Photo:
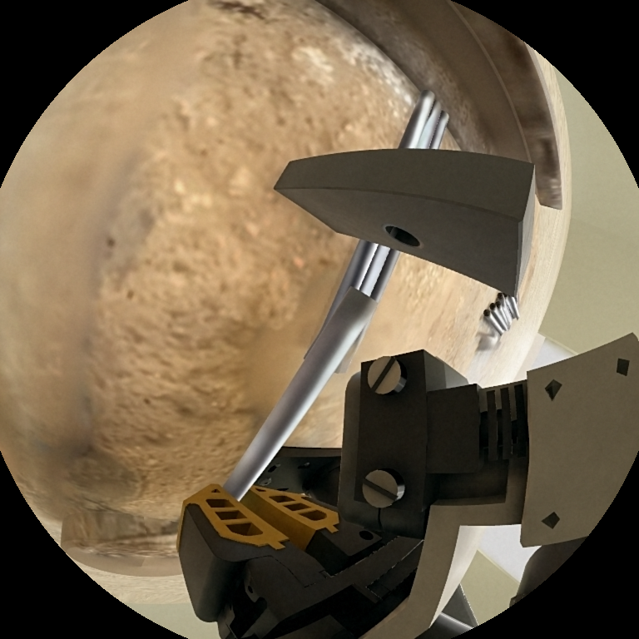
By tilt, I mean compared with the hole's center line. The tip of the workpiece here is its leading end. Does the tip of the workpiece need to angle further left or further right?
Further left
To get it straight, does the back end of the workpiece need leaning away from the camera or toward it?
Away from the camera
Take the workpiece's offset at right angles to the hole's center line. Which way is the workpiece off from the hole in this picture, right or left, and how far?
Left, 2 mm
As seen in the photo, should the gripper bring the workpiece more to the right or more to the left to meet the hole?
It should bring it more to the right.
